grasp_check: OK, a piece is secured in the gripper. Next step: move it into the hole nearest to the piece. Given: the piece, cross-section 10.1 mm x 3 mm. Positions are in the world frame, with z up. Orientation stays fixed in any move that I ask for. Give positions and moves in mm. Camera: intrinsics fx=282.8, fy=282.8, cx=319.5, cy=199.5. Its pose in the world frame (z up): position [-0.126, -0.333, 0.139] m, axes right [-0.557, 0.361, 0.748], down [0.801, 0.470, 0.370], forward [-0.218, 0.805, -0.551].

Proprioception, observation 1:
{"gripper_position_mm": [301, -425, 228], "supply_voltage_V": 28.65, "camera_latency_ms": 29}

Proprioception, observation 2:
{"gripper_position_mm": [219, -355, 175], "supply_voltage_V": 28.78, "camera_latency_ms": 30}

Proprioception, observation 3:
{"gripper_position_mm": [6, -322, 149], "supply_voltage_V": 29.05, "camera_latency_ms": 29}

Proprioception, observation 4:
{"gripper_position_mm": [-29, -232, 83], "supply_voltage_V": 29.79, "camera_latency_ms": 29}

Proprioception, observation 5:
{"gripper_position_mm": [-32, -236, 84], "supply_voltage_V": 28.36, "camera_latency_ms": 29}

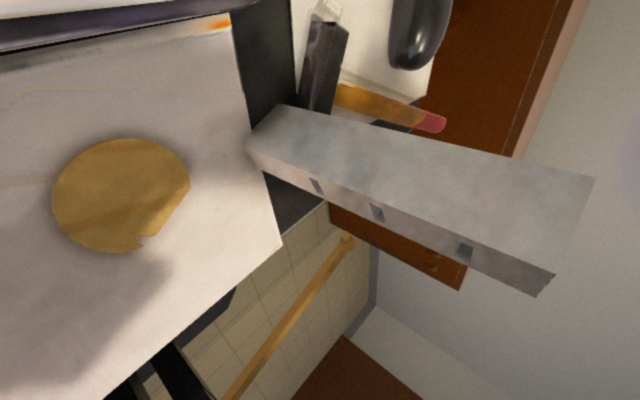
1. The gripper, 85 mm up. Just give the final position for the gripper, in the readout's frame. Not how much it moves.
[-32, -236, 169]
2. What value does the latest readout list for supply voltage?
28.36 V
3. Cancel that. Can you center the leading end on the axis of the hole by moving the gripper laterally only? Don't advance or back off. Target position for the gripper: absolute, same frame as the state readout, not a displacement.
[-32, -234, 87]
